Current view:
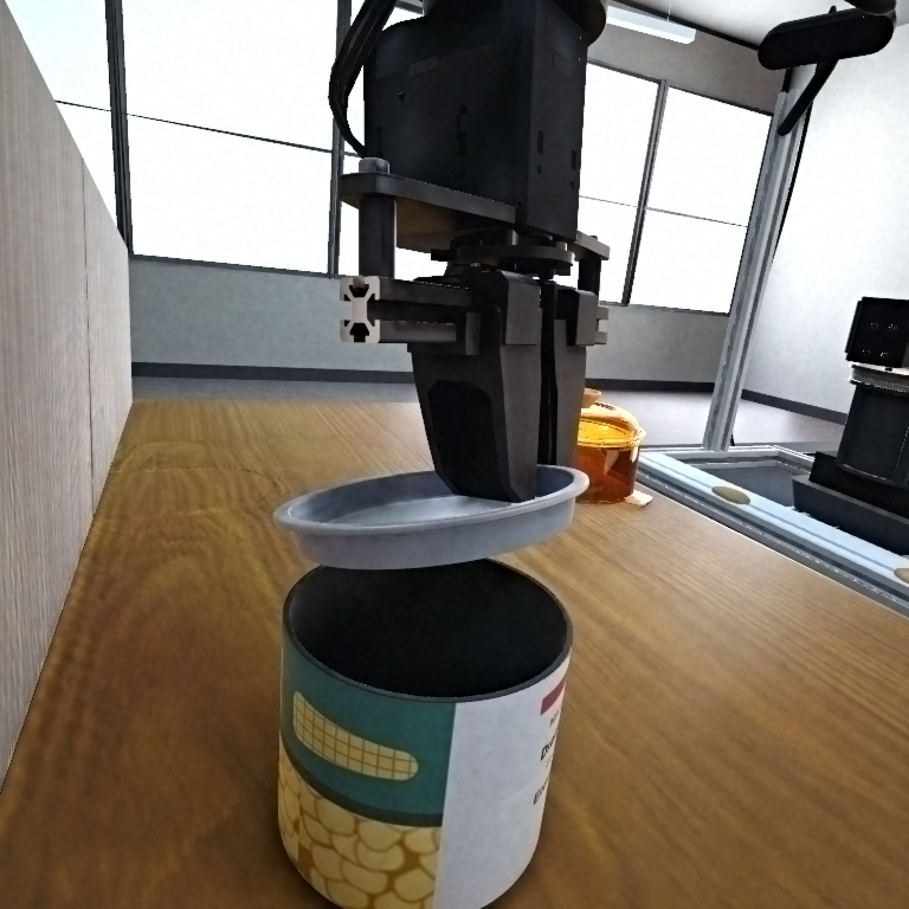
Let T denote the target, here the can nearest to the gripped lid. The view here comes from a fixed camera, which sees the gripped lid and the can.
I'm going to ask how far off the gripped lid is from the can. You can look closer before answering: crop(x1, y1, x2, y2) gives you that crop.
crop(180, 410, 630, 860)
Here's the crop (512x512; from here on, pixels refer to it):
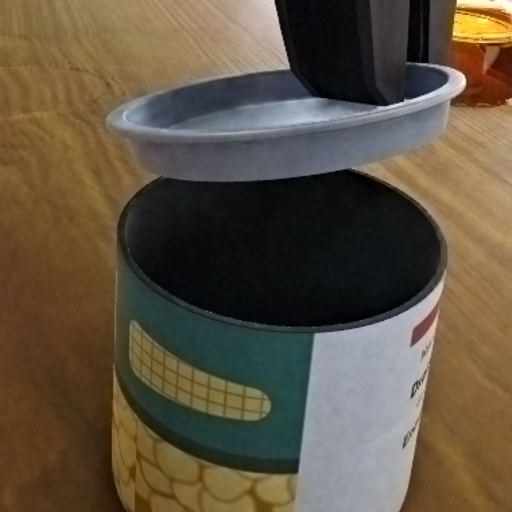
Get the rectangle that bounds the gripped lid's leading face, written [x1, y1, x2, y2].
[135, 101, 448, 182]
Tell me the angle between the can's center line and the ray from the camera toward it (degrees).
60
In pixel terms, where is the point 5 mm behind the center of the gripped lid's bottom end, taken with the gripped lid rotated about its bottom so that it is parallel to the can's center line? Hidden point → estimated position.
[294, 109]
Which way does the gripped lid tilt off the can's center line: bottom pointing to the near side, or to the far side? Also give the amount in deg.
10 degrees to the near side
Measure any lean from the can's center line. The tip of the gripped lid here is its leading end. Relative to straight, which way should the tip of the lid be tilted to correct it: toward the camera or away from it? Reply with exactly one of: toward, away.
away
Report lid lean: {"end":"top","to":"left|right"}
{"end":"top","to":"left"}
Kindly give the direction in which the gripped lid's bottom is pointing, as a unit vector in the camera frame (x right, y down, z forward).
[0.11, 0.99, 0.11]
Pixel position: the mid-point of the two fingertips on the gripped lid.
[365, 88]
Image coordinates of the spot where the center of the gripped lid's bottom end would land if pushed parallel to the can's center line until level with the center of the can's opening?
[282, 224]
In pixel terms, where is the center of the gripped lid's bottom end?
[291, 133]
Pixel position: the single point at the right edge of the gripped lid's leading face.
[445, 117]
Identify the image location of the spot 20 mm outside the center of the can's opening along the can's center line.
[293, 131]
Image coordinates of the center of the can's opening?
[284, 224]
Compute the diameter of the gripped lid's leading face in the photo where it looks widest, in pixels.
316
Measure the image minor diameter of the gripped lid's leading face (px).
72
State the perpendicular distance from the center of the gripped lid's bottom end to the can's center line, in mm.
0
